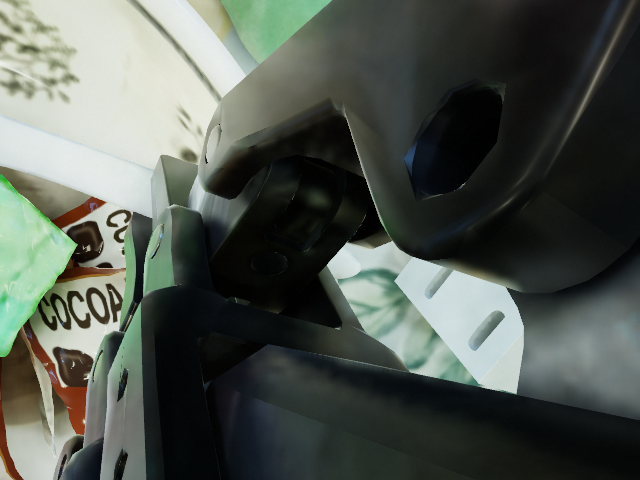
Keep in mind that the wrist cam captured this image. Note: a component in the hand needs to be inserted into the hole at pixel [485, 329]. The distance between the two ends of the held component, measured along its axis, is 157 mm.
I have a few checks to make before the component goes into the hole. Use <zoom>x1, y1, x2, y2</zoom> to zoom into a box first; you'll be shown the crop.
<zoom>270, 180, 500, 410</zoom>
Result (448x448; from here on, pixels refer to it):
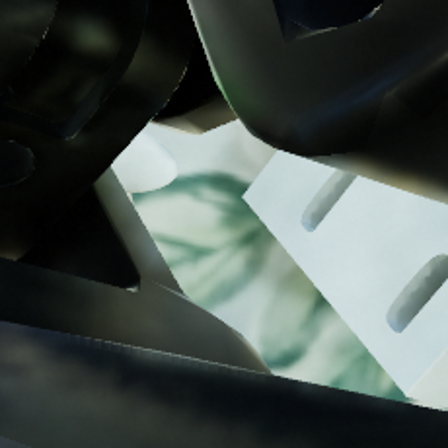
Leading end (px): (176, 174)
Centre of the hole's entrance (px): (418, 291)
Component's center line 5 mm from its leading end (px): (145, 163)
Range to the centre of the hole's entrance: 16.8 cm
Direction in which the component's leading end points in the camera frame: [0.88, 0.32, 0.35]
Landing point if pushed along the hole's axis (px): (383, 256)
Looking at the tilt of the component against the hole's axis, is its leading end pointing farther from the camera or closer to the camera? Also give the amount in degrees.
Closer, 15°
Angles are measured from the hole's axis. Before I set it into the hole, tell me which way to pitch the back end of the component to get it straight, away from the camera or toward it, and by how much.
Toward the camera by 15°
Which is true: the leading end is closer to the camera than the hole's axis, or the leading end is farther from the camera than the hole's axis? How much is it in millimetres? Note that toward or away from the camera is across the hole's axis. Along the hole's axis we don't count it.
Farther, 9 mm
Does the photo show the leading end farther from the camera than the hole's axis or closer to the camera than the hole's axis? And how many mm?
Farther, 9 mm
